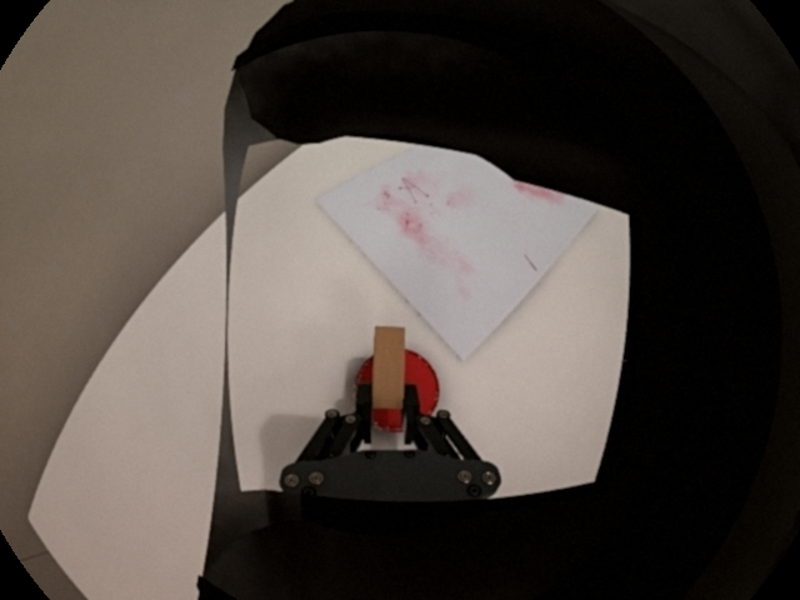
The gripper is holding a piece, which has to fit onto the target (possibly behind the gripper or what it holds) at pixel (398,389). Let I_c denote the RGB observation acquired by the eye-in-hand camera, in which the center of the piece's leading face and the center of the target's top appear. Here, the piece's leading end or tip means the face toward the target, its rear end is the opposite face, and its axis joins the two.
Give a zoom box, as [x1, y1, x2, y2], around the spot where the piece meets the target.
[290, 300, 530, 540]
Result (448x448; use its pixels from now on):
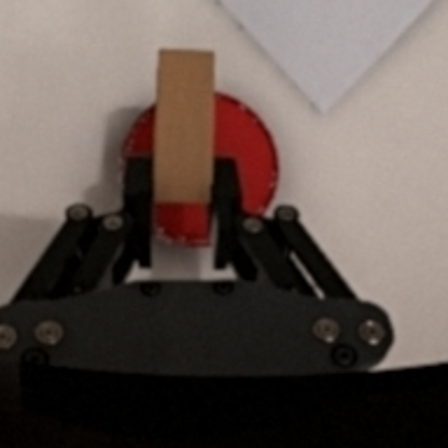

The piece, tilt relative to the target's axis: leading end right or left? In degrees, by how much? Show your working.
Leading end at [180, 133]
20 mm back along its center line: [183, 127]
If it were straight, that would be at [189, 124]
The difference has a component of 6.1 px left
At about 3.28 px/mm, that's 6.1 / 3.28 = 1.9 mm
Its rear end leans asin(1.9 / 20) = 5° that way, so its leading end points right
=> 5° right

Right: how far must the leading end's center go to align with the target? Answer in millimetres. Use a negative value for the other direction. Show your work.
Leading end at [180, 133], target at [203, 166]
Gap along the axis ≈ 36.5 mm
Pushed straight on, it lands at [167, 146]
Its miss has a component of 35.8 px left
Scale that way ≈ 2.51 px/mm
Offset = 35.8 / 2.51 = 14.3 mm
=> 14.3

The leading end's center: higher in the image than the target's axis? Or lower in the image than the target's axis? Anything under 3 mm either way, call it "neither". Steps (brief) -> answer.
Leading end at [180, 133], target at [203, 166]
Gap along the axis ≈ 36.5 mm
Pushed straight on, it lands at [167, 146]
Its miss has a component of 20.0 px up in the image
Scale that way ≈ 2.5 px/mm
Offset = 20.0 / 2.5 = 8.0 mm
=> higher

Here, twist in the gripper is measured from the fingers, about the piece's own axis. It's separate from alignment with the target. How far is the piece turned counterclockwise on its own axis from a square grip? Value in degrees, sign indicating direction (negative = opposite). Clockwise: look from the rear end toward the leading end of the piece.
-1

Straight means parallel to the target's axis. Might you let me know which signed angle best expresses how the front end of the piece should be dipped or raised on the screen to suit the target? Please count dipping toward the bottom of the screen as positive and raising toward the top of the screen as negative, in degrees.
+4°

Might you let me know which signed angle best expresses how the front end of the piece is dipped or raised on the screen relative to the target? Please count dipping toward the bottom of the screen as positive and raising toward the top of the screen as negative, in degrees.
-4°
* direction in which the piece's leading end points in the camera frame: [-0.09, 0.30, 0.95]
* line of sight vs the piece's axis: 5°
